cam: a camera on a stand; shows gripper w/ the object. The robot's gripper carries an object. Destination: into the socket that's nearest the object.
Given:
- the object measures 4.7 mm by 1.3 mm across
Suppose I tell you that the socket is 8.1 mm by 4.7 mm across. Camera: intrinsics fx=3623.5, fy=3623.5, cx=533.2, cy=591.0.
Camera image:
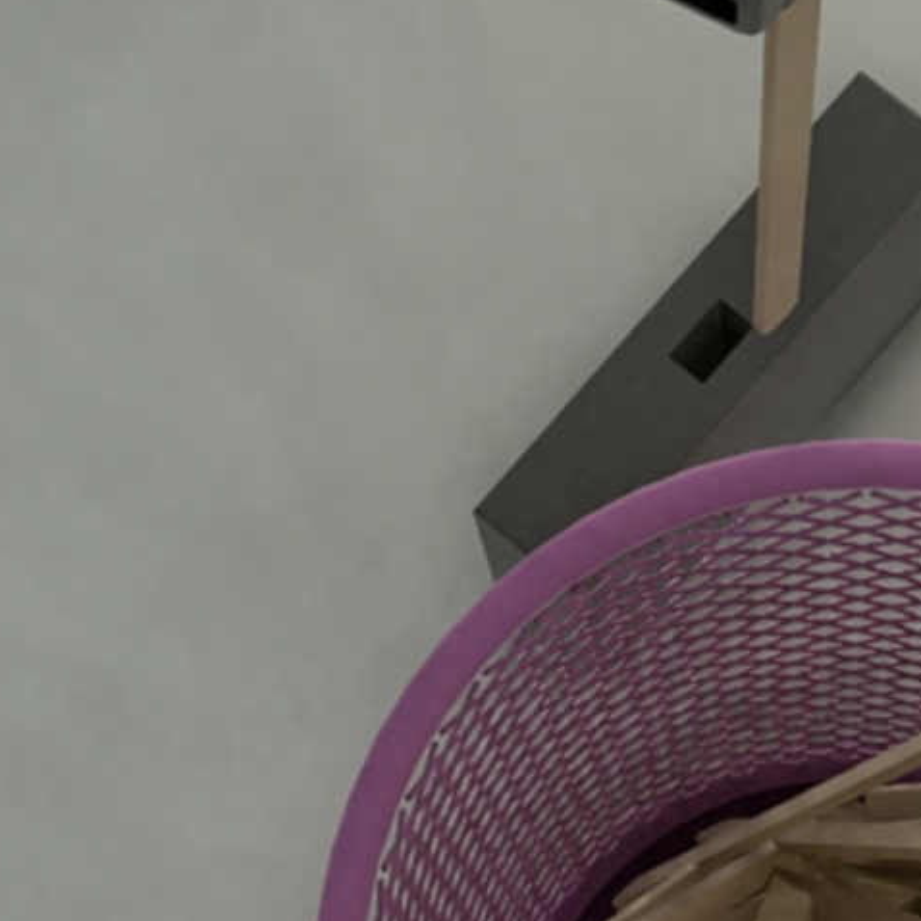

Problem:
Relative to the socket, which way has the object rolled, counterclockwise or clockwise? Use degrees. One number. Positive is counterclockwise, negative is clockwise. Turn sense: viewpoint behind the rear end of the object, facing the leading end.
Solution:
-4
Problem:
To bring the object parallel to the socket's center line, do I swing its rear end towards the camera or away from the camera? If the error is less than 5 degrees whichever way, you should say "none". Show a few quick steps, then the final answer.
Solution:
If it were straight, the object would be seen about 18° from end-on
It's seen about 17° from end-on
Its rear end leans 18 - 17 = 1° towards the camera, so its leading end points away from the camera
Final answer: none
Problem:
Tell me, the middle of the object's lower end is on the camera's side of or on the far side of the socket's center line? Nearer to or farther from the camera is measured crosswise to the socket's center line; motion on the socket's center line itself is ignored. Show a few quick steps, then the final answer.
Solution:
Leading end at [775, 317], socket at [711, 340]
Gap along the axis ≈ 24.4 mm
Pushed straight in, it lands at [775, 395]
Its miss has a component of 55.9 px towards the camera
Scale that way ≈ 9.49 px/mm
Offset = 55.9 / 9.49 = 5.9 mm
Final answer: Camera's side
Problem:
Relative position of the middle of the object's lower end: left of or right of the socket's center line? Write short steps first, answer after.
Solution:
Leading end at [775, 317], socket at [711, 340]
Gap along the axis ≈ 24.4 mm
Pushed straight in, it lands at [775, 395]
Its miss has a component of 62.3 px right
Scale that way ≈ 9.96 px/mm
Offset = 62.3 / 9.96 = 6.3 mm
Final answer: Right
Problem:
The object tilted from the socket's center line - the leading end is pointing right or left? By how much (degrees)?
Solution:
1 degree left
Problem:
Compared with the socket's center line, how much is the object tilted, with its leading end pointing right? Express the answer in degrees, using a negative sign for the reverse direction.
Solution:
-1
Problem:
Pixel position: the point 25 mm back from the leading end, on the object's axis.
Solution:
[780, 235]
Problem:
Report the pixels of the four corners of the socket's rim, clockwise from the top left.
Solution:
[719, 297], [754, 325], [703, 384], [667, 356]
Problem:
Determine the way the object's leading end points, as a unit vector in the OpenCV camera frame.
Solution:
[0.05, 0.21, 0.98]
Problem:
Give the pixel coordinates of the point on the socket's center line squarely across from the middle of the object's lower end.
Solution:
[707, 260]
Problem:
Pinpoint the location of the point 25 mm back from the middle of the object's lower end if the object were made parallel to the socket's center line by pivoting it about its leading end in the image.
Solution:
[775, 226]
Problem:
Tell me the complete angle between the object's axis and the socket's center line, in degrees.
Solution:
2
